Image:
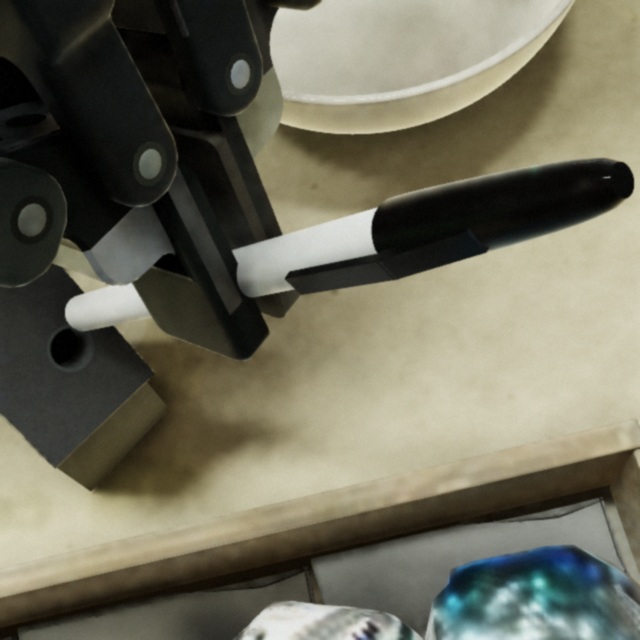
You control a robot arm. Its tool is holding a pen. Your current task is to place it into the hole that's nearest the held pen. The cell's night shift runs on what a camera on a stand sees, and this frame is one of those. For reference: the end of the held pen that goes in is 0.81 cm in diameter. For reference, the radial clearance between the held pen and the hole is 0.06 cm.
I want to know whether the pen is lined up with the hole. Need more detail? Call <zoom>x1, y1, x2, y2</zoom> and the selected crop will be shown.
<zoom>10, 220, 190, 400</zoom>
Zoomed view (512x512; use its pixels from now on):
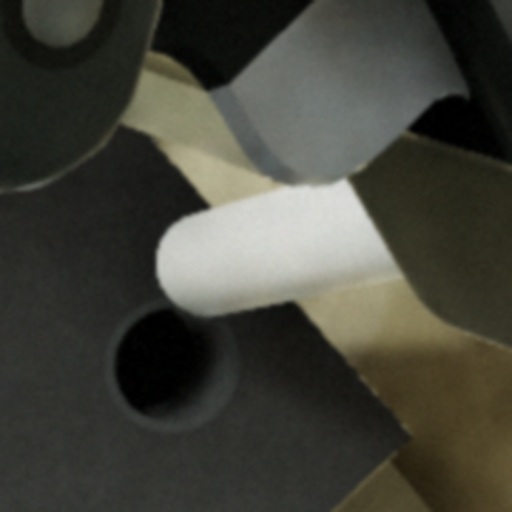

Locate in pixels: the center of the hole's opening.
(173, 364)

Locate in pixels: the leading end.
(200, 266)

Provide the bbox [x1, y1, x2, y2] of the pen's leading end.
[150, 215, 250, 317]

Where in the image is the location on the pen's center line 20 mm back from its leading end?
(298, 242)

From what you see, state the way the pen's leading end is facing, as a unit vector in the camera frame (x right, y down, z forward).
[-0.56, 0.08, 0.82]

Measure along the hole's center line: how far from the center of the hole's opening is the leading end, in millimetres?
7.4 mm

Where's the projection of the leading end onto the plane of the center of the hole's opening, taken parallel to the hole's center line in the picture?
(176, 261)

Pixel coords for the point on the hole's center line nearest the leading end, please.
(196, 372)

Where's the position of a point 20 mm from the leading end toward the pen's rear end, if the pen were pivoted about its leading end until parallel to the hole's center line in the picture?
(273, 280)

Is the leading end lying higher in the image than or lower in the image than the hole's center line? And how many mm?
8.4 mm higher

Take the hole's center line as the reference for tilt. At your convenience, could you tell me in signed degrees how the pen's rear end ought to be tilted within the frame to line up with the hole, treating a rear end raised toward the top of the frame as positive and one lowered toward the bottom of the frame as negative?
-7.9°

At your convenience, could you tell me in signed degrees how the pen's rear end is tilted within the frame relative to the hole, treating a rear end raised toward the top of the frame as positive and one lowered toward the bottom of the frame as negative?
+7.9°

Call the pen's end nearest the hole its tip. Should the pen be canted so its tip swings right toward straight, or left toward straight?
Right
